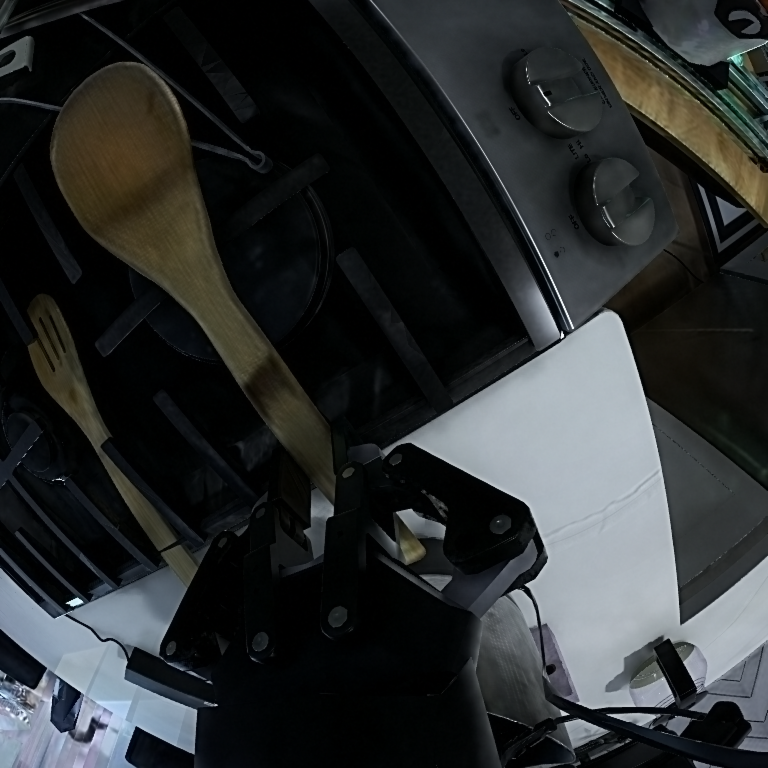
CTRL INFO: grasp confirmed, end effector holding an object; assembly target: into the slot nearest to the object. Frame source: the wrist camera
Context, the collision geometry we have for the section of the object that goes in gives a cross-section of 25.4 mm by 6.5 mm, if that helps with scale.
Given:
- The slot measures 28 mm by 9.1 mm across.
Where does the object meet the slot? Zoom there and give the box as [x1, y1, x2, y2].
[310, 478, 600, 768]
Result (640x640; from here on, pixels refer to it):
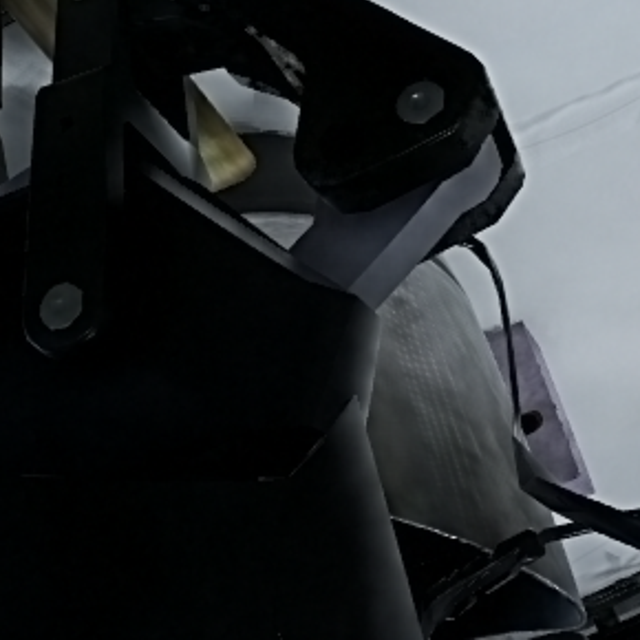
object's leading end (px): (217, 181)
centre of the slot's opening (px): (505, 432)
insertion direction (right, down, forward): [0.53, 0.78, 0.33]
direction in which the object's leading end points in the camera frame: [0.47, 0.78, 0.42]
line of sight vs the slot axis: 23.7°
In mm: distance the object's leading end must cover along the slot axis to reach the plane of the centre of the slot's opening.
Can't tell exactly at this size: roughly 182 to 224 mm. A closer look would settle it.
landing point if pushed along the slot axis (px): (457, 426)
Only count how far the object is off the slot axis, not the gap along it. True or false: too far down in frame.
False
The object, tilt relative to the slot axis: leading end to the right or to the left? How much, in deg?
3.6° left
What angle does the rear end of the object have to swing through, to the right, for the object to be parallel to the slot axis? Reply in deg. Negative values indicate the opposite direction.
-3.6
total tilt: 5.7°
